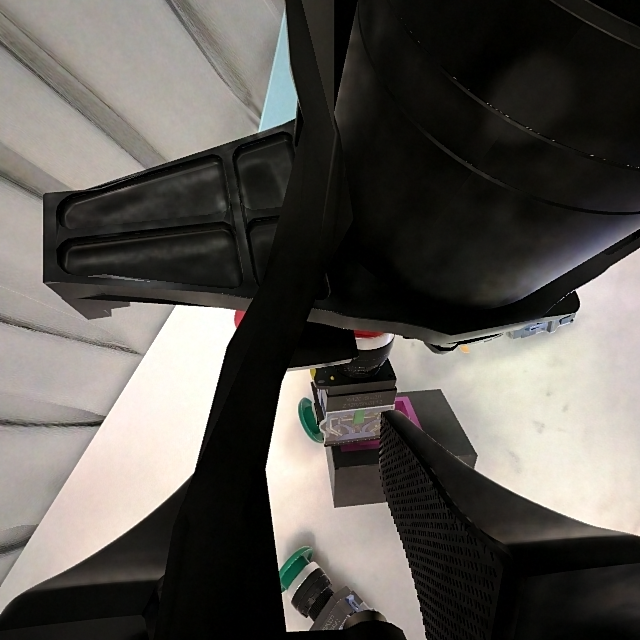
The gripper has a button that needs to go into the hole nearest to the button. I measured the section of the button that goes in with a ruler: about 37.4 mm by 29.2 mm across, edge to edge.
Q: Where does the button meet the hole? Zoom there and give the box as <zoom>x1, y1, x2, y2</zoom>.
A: <zoom>220, 270, 510, 560</zoom>
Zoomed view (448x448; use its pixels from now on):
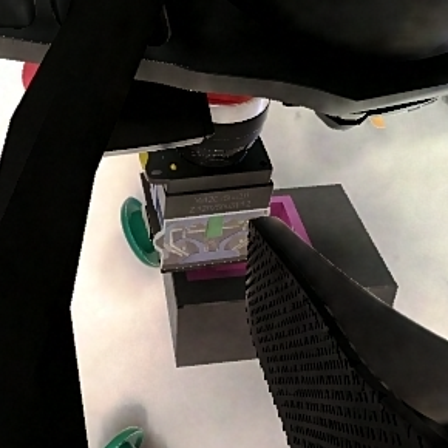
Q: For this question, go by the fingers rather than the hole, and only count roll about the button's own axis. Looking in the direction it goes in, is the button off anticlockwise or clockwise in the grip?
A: clockwise
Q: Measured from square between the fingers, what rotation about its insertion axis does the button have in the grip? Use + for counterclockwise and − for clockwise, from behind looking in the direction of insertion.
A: -5°
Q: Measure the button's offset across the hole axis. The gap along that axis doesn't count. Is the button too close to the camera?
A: Yes.
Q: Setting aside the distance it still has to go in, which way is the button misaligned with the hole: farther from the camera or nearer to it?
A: Nearer
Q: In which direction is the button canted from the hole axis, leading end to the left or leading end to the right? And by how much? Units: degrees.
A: 4 degrees left
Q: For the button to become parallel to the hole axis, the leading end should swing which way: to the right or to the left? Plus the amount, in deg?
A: 4 degrees right
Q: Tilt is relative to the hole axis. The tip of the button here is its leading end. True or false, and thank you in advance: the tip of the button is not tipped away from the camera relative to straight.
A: False
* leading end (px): (199, 230)
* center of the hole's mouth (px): (242, 234)
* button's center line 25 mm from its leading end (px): (206, 177)
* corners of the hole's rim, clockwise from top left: (184, 209), (282, 201), (307, 262), (197, 272)
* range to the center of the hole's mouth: 22.7 cm
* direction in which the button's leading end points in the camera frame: [-0.04, 0.81, 0.59]
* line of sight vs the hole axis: 45 degrees
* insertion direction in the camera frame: [0.01, 0.86, 0.52]
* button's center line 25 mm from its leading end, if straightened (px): (201, 173)
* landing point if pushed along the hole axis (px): (198, 262)
